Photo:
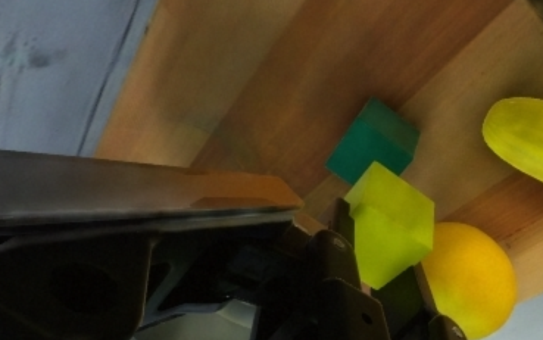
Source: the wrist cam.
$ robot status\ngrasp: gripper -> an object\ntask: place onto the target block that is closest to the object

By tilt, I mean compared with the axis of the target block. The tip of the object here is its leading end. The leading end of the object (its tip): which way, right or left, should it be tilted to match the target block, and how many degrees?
Right, 4°
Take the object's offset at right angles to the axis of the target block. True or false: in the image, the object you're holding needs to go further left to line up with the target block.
True
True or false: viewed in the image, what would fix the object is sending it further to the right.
False
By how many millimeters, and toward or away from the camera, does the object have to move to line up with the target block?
4 mm toward the camera.
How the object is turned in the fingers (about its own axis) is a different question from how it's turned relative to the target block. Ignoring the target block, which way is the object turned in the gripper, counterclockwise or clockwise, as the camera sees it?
It's turned counterclockwise in the gripper.
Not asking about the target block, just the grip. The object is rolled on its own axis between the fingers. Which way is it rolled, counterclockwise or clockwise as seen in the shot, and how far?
Counterclockwise, 5°
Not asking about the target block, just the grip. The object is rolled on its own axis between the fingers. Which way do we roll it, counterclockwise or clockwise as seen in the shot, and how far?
Clockwise, 5°
